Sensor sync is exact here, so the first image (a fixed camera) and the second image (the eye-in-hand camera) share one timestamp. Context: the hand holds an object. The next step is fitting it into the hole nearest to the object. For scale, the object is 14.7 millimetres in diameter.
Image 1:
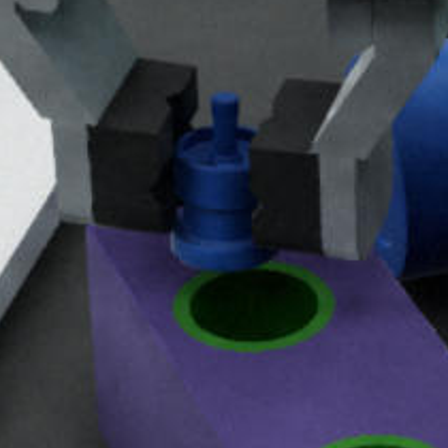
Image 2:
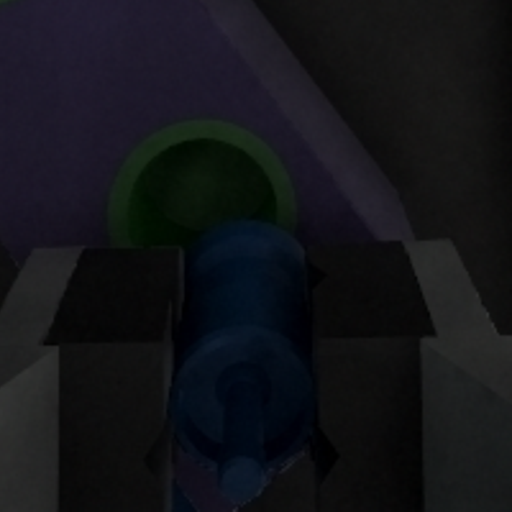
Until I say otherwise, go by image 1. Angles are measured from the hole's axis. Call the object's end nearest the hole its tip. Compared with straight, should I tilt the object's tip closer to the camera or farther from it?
Farther from the camera.

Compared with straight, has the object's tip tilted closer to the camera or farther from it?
Closer to the camera.

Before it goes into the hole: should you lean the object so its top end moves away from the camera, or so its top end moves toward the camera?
toward

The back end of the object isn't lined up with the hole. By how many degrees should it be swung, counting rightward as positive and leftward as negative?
-2°

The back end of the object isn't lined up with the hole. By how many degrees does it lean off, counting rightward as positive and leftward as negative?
+2°

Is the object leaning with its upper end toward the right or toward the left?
Its upper end is leaning toward the right.

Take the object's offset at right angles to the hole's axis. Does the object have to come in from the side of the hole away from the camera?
Yes

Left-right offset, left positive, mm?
3 mm

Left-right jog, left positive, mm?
-3 mm
